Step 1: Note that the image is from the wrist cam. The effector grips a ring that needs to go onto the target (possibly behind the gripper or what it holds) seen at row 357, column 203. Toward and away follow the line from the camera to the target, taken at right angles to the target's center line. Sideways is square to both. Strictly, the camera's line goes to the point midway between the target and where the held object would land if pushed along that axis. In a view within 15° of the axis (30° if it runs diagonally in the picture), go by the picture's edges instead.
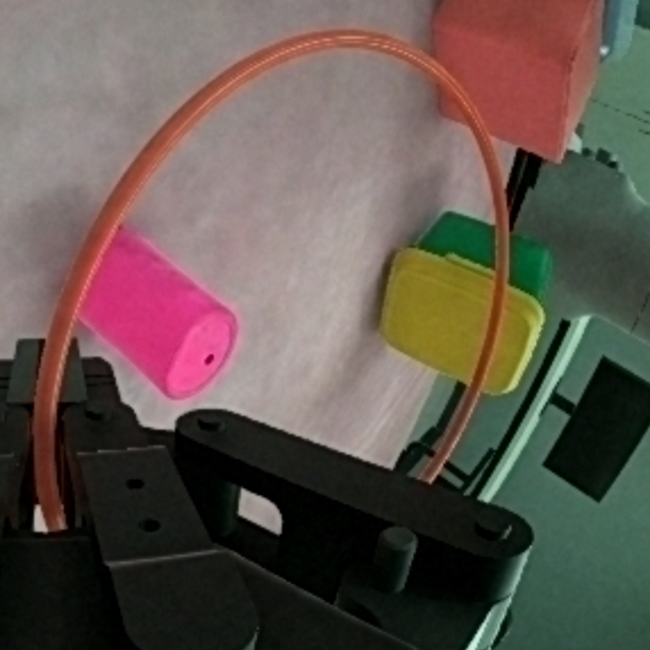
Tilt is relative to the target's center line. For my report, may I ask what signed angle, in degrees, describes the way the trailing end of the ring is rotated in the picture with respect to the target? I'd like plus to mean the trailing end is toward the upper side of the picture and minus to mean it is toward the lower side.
+3°
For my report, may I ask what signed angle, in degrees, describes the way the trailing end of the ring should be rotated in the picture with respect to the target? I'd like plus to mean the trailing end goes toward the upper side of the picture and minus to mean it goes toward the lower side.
-3°
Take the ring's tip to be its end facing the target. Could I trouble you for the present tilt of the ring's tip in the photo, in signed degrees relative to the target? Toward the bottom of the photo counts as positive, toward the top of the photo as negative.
+3°
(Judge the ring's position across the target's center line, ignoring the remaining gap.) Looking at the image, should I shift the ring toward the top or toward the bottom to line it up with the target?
Shift it toward the bottom of the image.
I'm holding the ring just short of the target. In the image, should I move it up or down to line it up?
down
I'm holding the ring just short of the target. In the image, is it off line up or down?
up
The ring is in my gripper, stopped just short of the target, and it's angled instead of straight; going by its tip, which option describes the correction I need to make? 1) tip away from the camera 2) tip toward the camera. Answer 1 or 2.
2
